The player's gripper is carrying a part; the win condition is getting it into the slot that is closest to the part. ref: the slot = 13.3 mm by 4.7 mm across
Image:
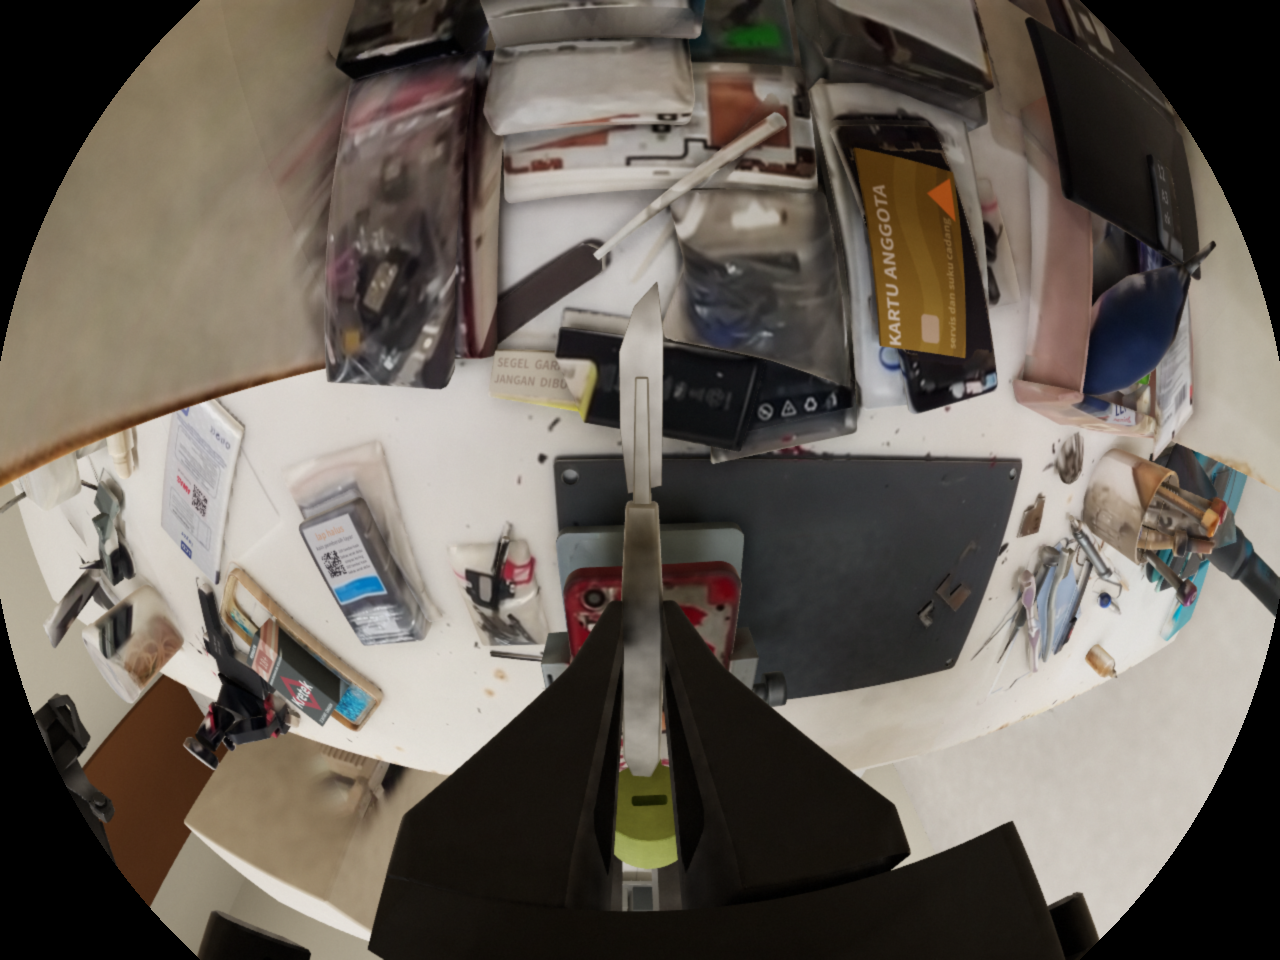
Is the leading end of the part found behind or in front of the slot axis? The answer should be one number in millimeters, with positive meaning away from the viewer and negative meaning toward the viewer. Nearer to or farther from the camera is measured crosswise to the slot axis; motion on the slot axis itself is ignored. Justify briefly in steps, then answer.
Leading end at [642, 773], slot at [649, 800]
Gap along the axis ≈ 19.9 mm
Pushed straight in, it lands at [642, 800]
Its miss has a component of 0.2 px away from the viewer
Scale that way ≈ 2.17 px/mm
Offset = 0.2 / 2.17 = 0.1 mm
So: 0.1
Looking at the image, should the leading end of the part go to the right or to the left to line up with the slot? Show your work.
Leading end at [642, 773], slot at [649, 800]
Gap along the axis ≈ 19.9 mm
Pushed straight in, it lands at [642, 800]
Its miss has a component of 7.2 px to the left
Scale that way ≈ 2.71 px/mm
Offset = 7.2 / 2.71 = 2.7 mm
So: right
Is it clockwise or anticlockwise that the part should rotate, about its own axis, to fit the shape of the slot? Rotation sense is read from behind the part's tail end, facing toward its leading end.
anticlockwise
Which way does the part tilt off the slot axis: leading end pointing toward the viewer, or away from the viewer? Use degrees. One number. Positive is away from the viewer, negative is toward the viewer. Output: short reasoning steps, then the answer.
Leading end at [642, 773]
50 mm back along its center line: [641, 673]
If it were straight, that would be at [640, 675]
The difference has a component of 1.9 px away from the viewer
At about 2.54 px/mm, that's 1.9 / 2.54 = 0.7 mm
Its tail end leans asin(0.7 / 50) = 1° that way, so its leading end points toward the viewer
So: -1
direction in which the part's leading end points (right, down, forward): [0.00, 0.94, 0.33]
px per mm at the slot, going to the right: 2.7
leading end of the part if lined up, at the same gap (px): [649, 773]
